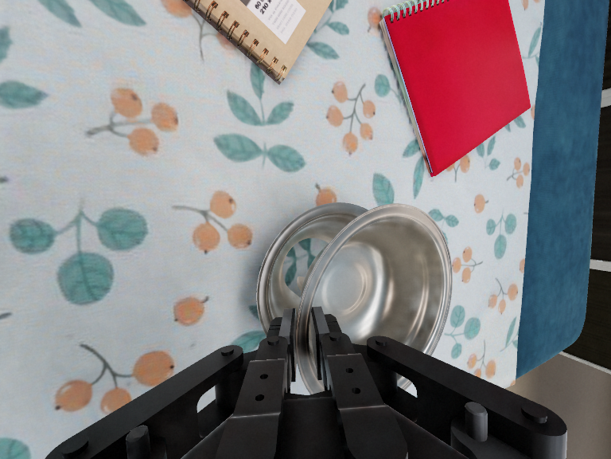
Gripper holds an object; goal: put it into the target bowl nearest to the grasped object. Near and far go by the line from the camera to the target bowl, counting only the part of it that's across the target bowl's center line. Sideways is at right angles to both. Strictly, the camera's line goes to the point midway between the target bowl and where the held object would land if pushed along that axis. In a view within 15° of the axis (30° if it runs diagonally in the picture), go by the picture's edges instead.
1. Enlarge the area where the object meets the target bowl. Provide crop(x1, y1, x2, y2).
crop(190, 130, 490, 430)
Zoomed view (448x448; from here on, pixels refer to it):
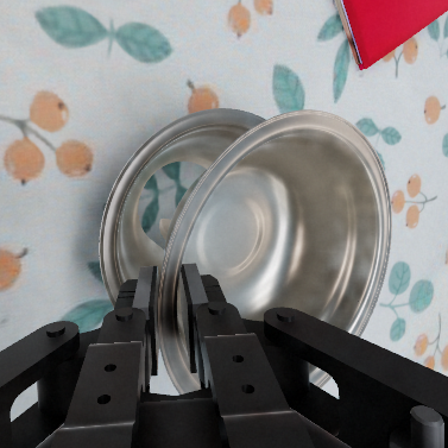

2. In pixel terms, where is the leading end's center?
(230, 235)

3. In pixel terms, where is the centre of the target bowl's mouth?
(221, 232)

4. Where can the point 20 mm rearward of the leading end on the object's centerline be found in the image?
(257, 249)

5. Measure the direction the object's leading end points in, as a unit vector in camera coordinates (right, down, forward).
[-0.50, -0.12, 0.86]

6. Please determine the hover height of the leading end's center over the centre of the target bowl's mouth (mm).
8.0

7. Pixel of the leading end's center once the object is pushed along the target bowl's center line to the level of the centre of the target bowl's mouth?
(222, 231)

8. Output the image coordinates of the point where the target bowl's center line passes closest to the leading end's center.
(229, 237)

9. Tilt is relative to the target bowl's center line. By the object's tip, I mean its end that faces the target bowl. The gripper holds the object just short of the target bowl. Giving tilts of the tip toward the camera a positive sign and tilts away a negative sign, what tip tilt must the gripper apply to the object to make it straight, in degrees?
-6°
